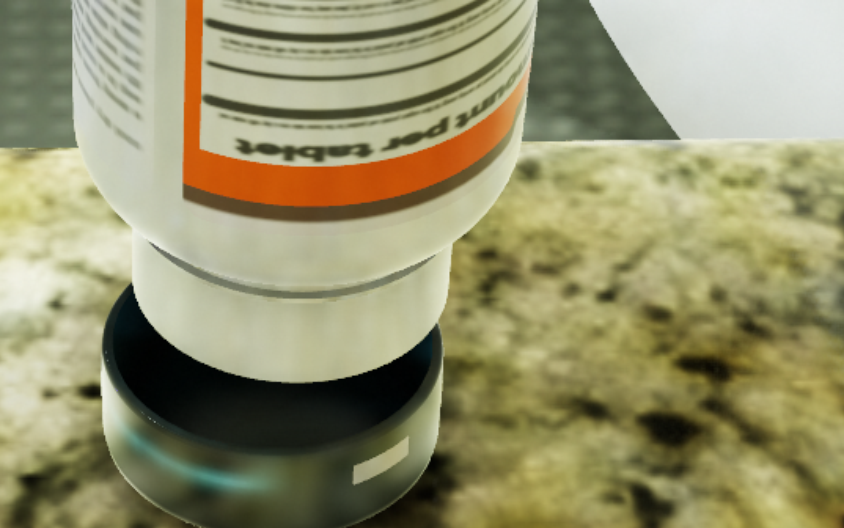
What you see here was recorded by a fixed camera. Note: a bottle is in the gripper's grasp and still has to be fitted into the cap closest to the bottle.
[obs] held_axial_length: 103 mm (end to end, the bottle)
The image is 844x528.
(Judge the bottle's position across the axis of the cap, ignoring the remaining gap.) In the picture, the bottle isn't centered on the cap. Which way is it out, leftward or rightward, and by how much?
Rightward, 2 mm
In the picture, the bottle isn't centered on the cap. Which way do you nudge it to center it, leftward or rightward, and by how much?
Leftward, 2 mm
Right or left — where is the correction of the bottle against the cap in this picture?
Left
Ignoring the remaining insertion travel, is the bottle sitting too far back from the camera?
Yes.
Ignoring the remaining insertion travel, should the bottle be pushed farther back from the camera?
No.
